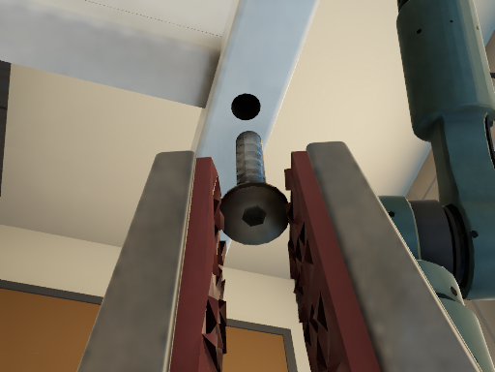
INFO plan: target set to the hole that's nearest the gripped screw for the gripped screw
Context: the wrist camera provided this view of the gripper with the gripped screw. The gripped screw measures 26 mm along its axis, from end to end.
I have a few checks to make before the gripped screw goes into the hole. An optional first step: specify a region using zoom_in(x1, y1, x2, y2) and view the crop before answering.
zoom_in(140, 70, 380, 310)
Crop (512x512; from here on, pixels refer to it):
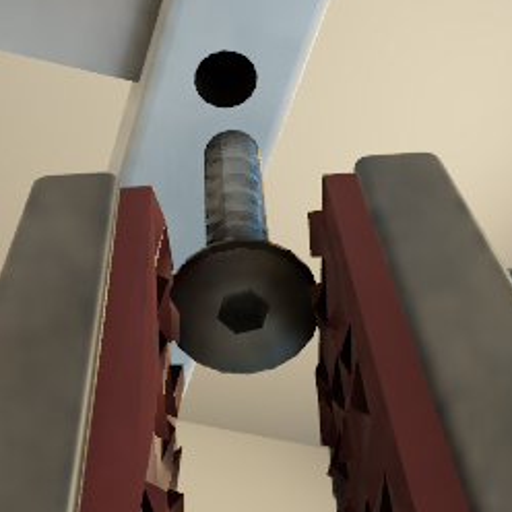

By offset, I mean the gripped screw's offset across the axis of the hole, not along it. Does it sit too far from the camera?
No.

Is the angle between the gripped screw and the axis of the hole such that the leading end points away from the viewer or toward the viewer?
Away
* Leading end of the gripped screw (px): [231, 152]
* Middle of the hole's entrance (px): [225, 79]
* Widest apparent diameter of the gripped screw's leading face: 56 px
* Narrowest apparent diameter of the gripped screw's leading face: 51 px
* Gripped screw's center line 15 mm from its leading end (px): [237, 235]
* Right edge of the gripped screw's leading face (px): [259, 150]
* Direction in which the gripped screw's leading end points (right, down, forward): [-0.03, -0.48, 0.88]
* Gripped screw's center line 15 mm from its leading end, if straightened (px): [241, 252]
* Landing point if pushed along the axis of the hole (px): [221, 55]
